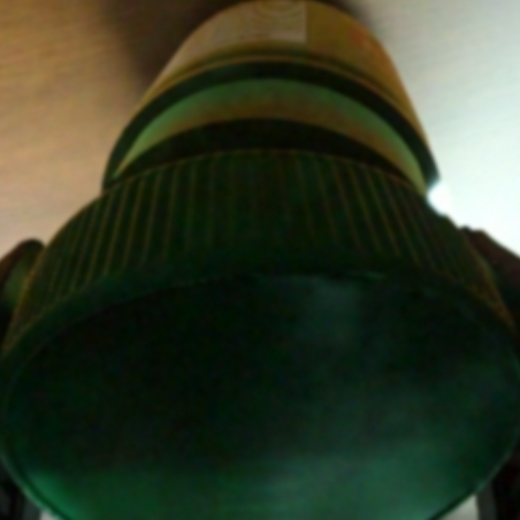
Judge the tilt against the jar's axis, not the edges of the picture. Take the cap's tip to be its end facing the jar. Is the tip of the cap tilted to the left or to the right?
The tip is tilted to the left.
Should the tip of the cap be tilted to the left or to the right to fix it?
The tip should be tilted to the right.
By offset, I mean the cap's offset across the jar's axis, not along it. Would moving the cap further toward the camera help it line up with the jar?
Yes
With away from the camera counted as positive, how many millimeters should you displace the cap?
-0.7 mm
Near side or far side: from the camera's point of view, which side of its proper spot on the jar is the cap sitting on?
Far side
